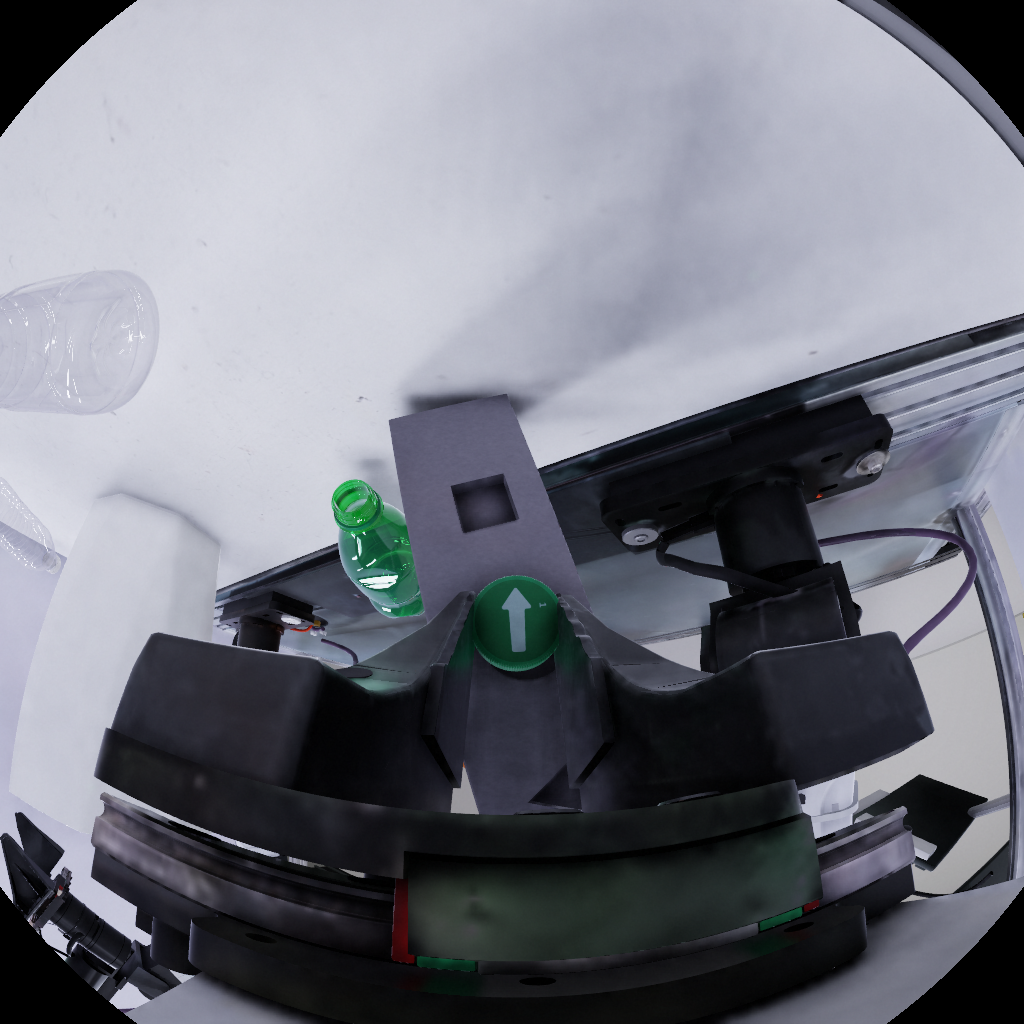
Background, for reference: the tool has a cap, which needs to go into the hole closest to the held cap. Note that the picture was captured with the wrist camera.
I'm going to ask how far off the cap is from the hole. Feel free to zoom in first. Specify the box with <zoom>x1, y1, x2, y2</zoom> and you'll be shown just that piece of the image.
<zoom>440, 540, 620, 720</zoom>
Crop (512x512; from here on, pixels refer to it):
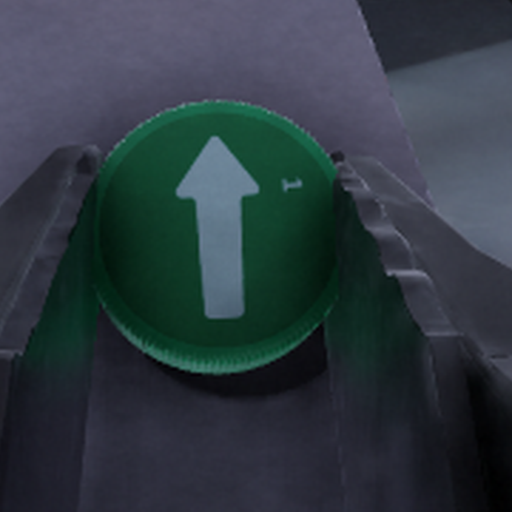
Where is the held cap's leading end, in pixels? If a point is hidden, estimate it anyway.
(216, 247)
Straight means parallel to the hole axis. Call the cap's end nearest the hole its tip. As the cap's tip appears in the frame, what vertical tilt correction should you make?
Tip tilted down
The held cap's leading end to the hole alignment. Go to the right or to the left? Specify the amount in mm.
right, 3.8 mm
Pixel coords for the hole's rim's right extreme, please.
(373, 268)
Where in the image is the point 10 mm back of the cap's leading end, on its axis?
(218, 232)
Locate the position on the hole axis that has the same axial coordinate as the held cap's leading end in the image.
(248, 236)
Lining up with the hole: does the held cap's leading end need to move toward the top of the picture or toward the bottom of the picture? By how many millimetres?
up, 1.2 mm
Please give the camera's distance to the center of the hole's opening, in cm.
16.3 cm
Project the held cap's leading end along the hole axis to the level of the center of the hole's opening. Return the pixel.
(213, 279)
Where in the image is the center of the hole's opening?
(242, 269)
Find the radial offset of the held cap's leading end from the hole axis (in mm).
4.0 mm
